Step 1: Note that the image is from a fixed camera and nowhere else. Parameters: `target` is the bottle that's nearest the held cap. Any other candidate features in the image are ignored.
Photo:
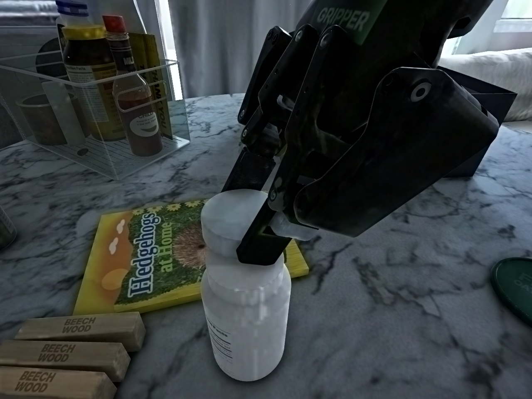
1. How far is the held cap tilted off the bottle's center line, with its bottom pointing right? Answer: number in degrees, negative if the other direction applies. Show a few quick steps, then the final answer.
Bottom at [243, 229]
10 mm back along its center line: [243, 215]
If it were straight, that would be at [243, 215]
The difference has a component of 0.8 px right
At about 1.79 px/mm, that's 0.8 / 1.79 = 0.4 mm
Its tail end leans asin(0.4 / 10) = 2° that way, so its bottom points left
=> -2

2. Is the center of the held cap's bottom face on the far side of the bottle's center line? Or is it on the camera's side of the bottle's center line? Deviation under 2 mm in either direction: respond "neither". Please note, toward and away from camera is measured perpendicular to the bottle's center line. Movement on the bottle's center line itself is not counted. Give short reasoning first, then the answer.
Bottom at [243, 229], bottle at [245, 257]
Gap along the axis ≈ 1.4 mm
Pushed straight on, it lands at [243, 230]
Its miss has a component of 26.4 px away from the camera
Scale that way ≈ 1.31 px/mm
Offset = 26.4 / 1.31 = 20.2 mm
=> far side

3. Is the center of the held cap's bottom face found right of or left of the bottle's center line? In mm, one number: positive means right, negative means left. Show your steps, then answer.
Bottom at [243, 229], bottle at [245, 257]
Gap along the axis ≈ 1.4 mm
Pushed straight on, it lands at [243, 230]
Its miss has a component of 0.1 px left
Scale that way ≈ 1.81 px/mm
Offset = 0.1 / 1.81 = 0.1 mm
=> -0.1

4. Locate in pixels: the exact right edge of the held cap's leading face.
[283, 228]

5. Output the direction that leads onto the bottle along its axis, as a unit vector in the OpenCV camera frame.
[-0.01, 0.80, 0.60]

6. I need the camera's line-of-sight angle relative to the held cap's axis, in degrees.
48°

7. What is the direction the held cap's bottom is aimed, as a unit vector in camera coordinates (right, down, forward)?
[-0.06, 0.81, 0.58]

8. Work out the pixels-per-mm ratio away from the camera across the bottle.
1.5
